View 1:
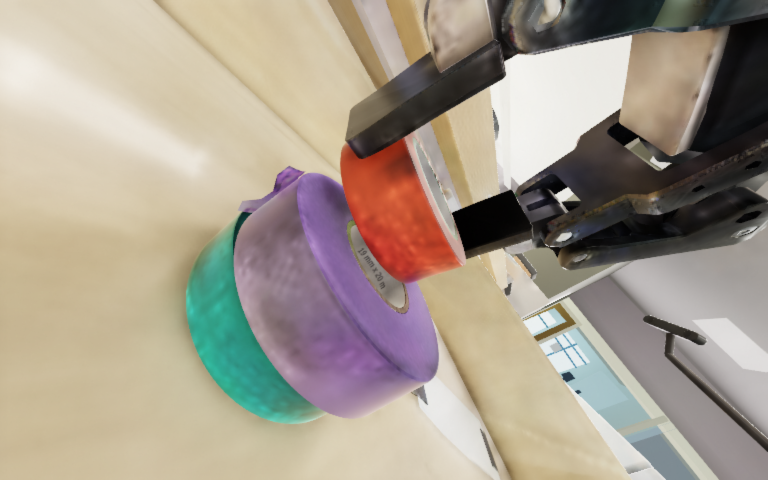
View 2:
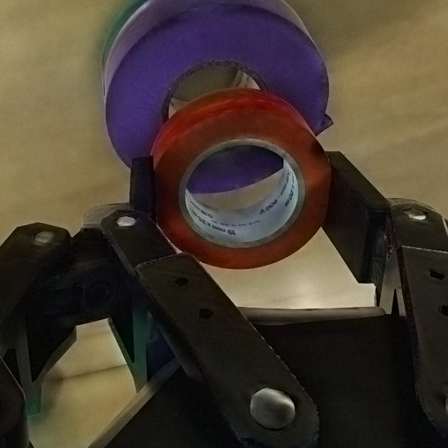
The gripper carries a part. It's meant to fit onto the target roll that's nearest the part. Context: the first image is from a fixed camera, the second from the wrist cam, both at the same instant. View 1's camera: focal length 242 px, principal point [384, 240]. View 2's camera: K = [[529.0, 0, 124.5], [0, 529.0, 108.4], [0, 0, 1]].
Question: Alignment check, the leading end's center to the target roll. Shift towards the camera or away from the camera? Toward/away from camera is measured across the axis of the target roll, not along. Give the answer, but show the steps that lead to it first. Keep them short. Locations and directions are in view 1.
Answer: View 1: leading end at [385, 213], target roll at [381, 262]
View 2: leading end at [231, 165], target roll at [215, 110]
Let g be the gap along the axis, d the offset away from view 1's camera, and s the offset downward in view 1
s ≈ -13.4 mm
In view 1 it looks 10.8 mm out along the axis: 0.96 g + 0.29 d + 0.03 s = 10.8
In view 2 it looks -0.2 mm across the axis (right is positive): -0.85 d - 0.53 s = -0.2
Solving: g = 9.1 mm, d = 8.6 mm
Final answer: towards
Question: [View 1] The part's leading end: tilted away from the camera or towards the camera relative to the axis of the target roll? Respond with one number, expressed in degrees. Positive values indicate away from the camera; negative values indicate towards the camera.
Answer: +9
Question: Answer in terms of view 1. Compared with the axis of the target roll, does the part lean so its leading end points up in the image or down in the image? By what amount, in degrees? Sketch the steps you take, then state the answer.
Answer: Leading end at [385, 213]
10 mm back along its center line: [411, 201]
If it were straight, that would be at [409, 196]
The difference has a component of 5.2 px down in the image
At about 2.92 px/mm, that's 5.2 / 2.92 = 1.8 mm
Its tail end leans asin(1.8 / 10) = 10° that way, so its leading end points up in the image
Final answer: 10 degrees up
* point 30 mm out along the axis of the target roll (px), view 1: [462, 212]
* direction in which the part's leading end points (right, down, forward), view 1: [-0.86, 0.35, 0.37]
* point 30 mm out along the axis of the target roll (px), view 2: [233, 169]
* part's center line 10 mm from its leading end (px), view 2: [237, 179]
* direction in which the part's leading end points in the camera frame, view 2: [0.03, -0.33, 0.94]
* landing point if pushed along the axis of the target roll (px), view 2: [226, 148]
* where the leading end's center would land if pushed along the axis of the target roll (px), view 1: [365, 226]
